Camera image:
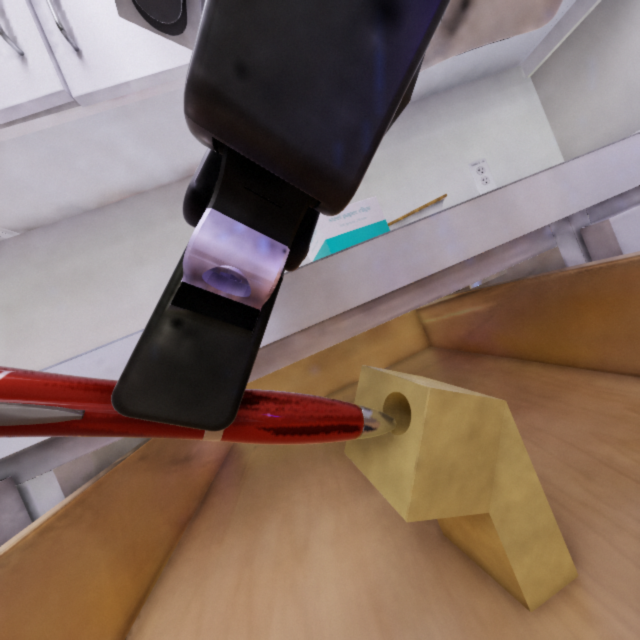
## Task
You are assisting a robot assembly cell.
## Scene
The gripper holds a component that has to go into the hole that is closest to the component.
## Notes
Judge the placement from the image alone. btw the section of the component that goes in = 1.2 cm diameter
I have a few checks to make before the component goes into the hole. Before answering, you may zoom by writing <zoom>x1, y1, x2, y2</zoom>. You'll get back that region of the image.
<zoom>230, 300, 430, 500</zoom>
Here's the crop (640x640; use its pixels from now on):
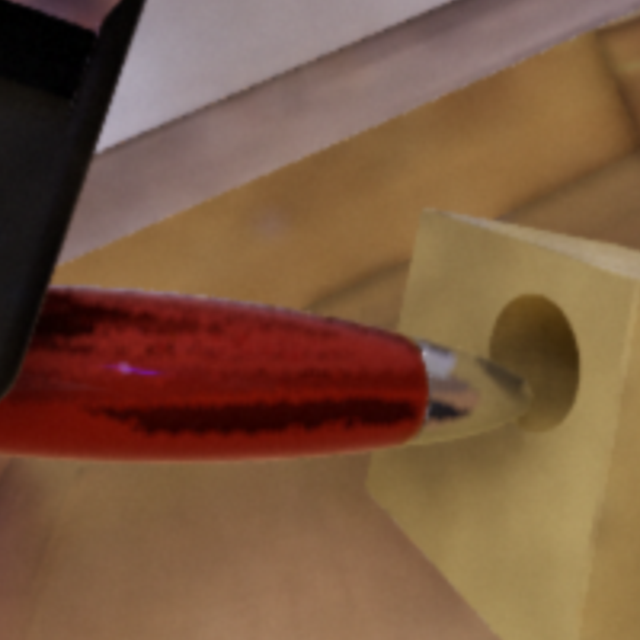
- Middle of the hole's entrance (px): (531, 361)
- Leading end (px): (520, 394)
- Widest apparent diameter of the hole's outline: 140 px
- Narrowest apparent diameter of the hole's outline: 90 px
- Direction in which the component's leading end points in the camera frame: [0.90, 0.22, 0.39]
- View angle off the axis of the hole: 48 degrees
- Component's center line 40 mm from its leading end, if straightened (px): (146, 362)
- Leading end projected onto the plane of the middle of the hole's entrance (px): (529, 395)
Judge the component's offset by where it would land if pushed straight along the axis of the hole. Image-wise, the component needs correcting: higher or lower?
Higher
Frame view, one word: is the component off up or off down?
down
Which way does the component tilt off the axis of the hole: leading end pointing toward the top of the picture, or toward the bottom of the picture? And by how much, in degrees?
Up, 1 degree
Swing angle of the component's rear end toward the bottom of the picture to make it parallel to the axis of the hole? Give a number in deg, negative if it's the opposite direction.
-1
